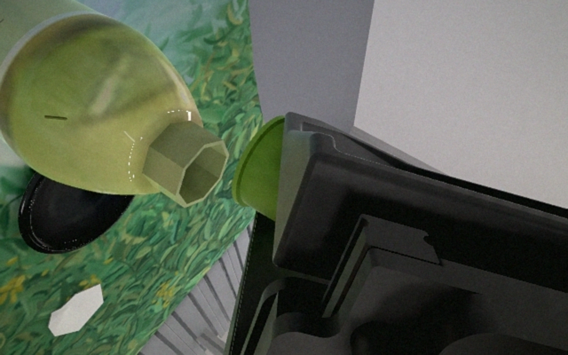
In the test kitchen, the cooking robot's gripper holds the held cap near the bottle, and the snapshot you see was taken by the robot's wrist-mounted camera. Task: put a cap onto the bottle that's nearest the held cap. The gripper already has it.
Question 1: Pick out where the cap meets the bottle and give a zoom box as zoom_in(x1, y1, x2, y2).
zoom_in(100, 0, 330, 230)
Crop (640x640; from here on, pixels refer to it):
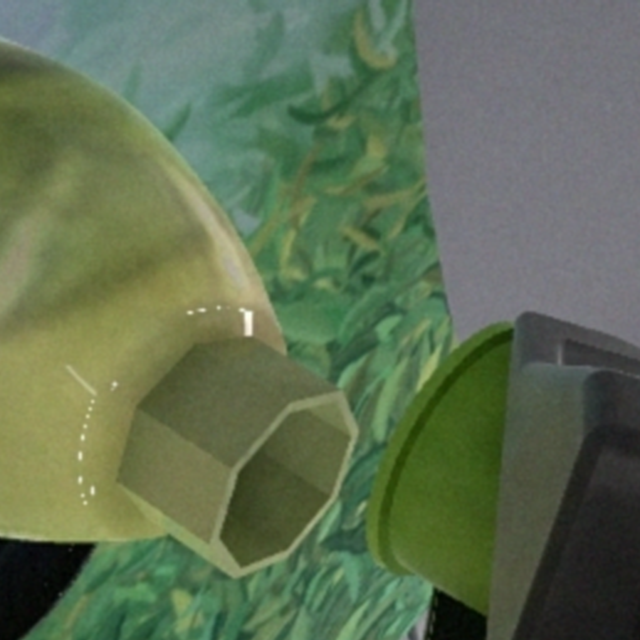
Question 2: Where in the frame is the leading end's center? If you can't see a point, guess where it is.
(455,448)
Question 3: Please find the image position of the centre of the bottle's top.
(288,485)
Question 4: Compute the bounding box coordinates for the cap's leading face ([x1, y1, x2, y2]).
[366, 321, 535, 569]
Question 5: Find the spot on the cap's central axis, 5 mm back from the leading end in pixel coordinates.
(490,467)
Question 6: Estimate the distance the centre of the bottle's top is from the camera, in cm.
15.7 cm
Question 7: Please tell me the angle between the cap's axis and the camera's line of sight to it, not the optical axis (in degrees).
67
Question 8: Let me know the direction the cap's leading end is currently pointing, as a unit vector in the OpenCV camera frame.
[-0.81, -0.47, 0.34]
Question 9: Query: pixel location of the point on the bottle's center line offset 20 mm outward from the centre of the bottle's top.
(415,567)
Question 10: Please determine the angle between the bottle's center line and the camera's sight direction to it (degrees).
62
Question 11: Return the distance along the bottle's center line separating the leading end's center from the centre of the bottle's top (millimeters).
17.3
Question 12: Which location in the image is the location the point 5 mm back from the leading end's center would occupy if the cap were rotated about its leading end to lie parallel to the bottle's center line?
(490,468)
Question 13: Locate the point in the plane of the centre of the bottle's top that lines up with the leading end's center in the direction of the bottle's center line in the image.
(343,380)
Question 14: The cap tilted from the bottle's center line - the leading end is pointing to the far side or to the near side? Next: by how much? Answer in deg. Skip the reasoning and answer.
1° to the far side
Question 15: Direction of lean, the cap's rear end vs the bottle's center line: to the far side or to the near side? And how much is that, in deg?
1° to the near side
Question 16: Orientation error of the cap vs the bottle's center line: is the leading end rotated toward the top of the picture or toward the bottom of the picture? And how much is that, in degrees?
1° down
